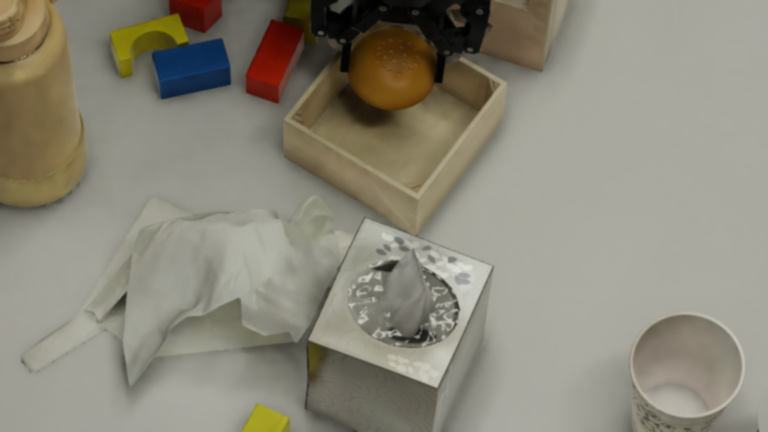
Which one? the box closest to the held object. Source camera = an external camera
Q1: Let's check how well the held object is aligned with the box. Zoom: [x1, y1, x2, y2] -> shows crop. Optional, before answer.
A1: [180, 0, 580, 400]
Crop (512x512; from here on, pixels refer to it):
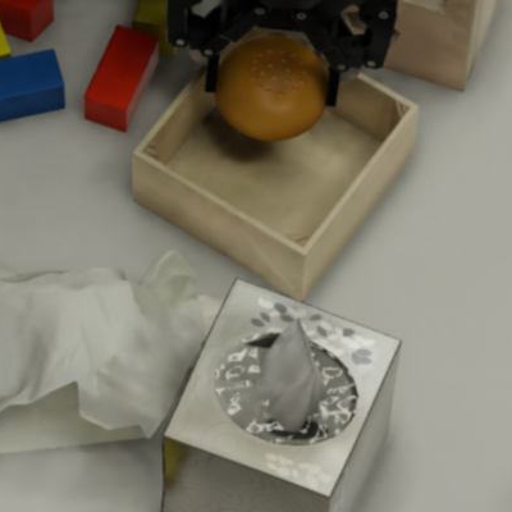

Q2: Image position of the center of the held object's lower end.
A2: (271, 90)

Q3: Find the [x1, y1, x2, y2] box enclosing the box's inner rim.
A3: [143, 16, 409, 246]

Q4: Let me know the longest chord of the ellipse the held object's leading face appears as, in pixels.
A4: 115 px

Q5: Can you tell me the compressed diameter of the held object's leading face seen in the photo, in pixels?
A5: 101 px

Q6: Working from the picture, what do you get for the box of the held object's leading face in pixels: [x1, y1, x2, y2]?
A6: [213, 39, 328, 141]

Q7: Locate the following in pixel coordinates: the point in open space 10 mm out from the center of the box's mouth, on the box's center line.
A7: (277, 121)

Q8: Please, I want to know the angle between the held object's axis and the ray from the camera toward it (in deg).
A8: 28.2 degrees

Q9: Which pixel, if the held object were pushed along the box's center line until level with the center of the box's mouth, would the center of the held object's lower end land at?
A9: (270, 96)

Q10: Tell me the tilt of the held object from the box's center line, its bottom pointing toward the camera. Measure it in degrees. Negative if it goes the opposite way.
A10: -3.1

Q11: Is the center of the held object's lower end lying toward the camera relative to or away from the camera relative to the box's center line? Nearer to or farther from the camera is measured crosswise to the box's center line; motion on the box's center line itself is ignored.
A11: Away

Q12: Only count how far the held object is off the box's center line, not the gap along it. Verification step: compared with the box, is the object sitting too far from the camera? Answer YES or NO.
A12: YES
